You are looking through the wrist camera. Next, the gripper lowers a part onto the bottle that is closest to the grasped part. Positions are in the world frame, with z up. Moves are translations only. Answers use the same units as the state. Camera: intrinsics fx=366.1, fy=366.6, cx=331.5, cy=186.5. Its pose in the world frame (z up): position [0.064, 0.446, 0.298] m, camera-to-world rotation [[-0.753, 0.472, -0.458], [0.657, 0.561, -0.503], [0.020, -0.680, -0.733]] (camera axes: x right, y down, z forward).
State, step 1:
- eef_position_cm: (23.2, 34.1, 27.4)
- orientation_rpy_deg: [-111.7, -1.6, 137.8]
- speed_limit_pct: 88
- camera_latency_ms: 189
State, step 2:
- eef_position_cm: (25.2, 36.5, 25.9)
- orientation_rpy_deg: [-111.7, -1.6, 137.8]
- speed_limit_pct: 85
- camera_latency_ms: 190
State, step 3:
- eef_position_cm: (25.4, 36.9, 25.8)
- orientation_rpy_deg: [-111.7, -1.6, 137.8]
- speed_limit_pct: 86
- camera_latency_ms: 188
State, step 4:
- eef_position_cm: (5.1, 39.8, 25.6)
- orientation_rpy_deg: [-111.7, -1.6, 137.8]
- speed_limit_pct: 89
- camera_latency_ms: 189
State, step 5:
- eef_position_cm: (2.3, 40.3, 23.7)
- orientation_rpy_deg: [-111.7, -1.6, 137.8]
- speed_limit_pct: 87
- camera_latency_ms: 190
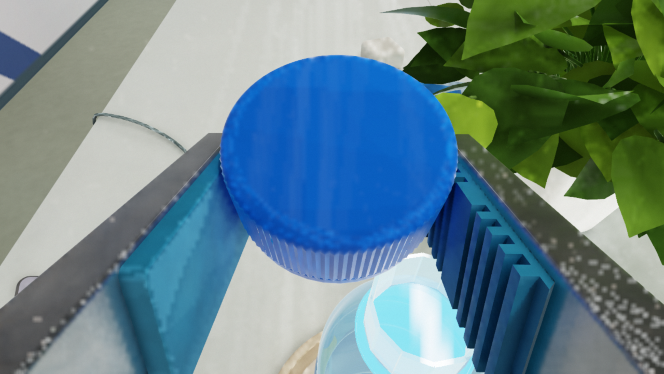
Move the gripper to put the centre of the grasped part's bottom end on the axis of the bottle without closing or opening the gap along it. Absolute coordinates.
(0.4, 42.5, 23.7)

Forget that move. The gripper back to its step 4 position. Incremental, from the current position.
(2.8, -0.5, 1.9)
